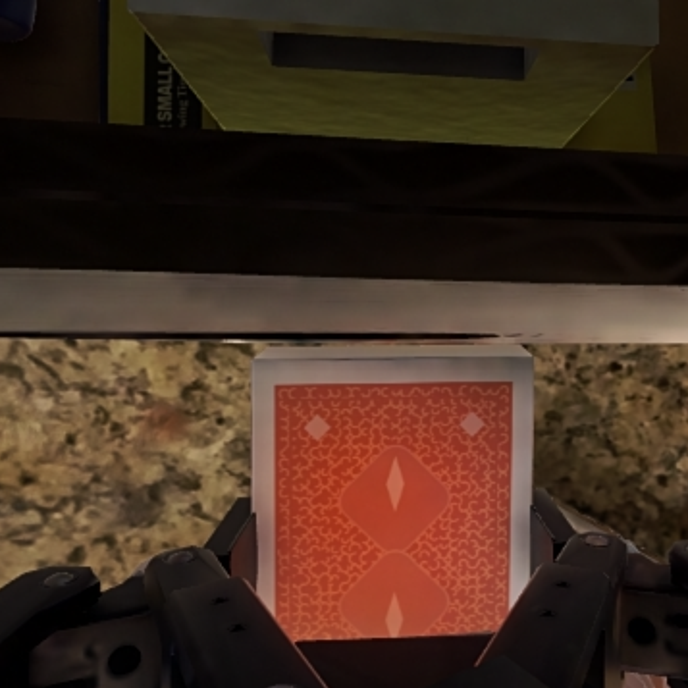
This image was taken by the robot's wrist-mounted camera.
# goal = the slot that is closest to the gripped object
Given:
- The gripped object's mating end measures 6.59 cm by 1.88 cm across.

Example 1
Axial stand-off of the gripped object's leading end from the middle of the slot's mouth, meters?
0.0741 m

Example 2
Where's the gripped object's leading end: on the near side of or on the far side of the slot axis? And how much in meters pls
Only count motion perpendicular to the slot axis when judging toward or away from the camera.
Far side, 0.0016 m

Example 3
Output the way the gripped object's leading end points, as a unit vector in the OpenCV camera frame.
[0.01, -1.00, -0.06]

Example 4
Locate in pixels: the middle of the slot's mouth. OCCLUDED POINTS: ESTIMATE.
(401, 57)

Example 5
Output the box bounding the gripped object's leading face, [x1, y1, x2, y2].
[249, 343, 535, 359]

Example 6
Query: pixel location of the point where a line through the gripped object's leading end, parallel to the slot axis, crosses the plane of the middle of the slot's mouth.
(401, 60)

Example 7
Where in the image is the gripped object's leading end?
(396, 351)

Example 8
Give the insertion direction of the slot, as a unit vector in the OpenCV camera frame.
[0.01, -1.00, 0.09]

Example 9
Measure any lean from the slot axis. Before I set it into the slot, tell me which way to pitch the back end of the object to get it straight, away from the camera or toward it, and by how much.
Toward the camera by 8°

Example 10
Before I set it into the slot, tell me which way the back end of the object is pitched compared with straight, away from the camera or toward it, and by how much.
Away from the camera by 8°

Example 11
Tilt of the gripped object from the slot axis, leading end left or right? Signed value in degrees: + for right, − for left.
-1

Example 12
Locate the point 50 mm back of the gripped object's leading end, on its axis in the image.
(396, 549)
